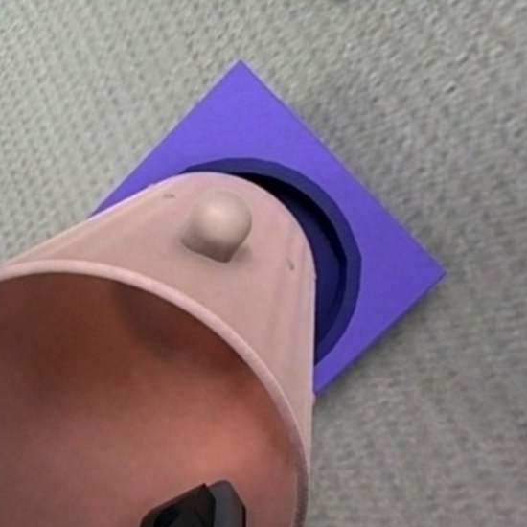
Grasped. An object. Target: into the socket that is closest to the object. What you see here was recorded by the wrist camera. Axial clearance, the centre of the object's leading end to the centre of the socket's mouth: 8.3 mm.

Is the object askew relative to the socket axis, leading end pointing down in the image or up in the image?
up
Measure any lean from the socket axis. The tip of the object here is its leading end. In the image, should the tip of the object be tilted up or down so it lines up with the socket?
down
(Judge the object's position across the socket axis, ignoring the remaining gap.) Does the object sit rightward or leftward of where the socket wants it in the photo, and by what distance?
Leftward, 11.2 mm
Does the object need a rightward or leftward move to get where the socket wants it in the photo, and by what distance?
Rightward, 11.2 mm
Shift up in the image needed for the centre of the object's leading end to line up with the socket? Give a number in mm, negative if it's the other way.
-3.8
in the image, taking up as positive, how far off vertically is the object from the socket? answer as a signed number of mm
+3.8 mm
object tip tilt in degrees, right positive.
11
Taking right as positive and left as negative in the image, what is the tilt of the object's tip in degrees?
11°
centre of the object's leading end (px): (210, 273)
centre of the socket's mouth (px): (241, 277)
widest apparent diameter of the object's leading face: 206 px
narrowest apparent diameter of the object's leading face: 187 px
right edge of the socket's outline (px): (348, 277)
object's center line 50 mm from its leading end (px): (168, 341)
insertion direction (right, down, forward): [-0.01, -0.15, 0.99]
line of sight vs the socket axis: 15 degrees
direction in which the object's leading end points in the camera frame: [0.18, -0.27, 0.95]
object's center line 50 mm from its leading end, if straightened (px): (202, 321)
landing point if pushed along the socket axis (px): (211, 268)
